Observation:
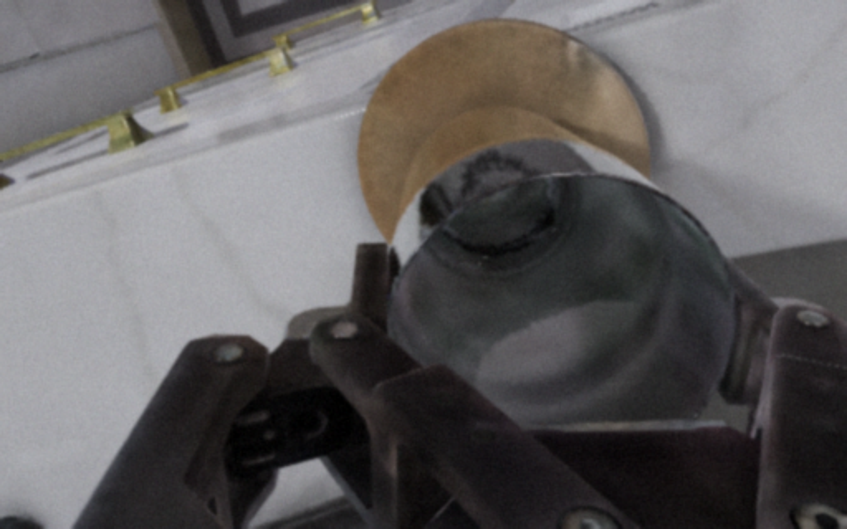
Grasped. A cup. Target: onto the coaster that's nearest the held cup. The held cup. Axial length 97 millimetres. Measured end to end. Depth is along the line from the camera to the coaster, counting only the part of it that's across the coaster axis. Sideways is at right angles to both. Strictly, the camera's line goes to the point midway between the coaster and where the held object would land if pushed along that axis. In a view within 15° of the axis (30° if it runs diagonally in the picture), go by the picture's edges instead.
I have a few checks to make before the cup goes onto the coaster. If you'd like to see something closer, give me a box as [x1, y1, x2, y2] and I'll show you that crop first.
[250, 0, 770, 520]
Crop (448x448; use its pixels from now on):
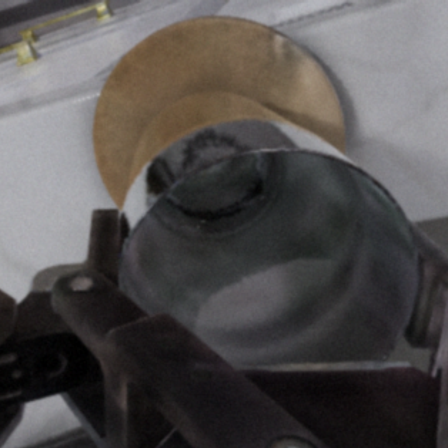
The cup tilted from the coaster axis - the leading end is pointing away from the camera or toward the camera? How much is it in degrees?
away, 12 deg
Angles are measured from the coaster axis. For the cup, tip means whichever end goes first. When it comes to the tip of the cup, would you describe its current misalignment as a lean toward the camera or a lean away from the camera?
Away
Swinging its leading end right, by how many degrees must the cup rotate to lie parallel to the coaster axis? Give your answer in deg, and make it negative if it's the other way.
14
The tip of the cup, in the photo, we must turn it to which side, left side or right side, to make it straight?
right
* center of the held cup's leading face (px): [208, 164]
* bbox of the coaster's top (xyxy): [91, 20, 345, 260]
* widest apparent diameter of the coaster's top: 255 px
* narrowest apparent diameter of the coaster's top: 238 px
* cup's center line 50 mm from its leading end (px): [231, 212]
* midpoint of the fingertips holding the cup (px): [236, 229]
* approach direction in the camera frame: [0.25, -0.46, 0.85]
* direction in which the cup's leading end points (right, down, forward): [-0.04, -0.38, 0.93]
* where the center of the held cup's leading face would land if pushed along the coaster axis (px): [213, 153]
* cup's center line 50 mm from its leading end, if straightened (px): [180, 225]
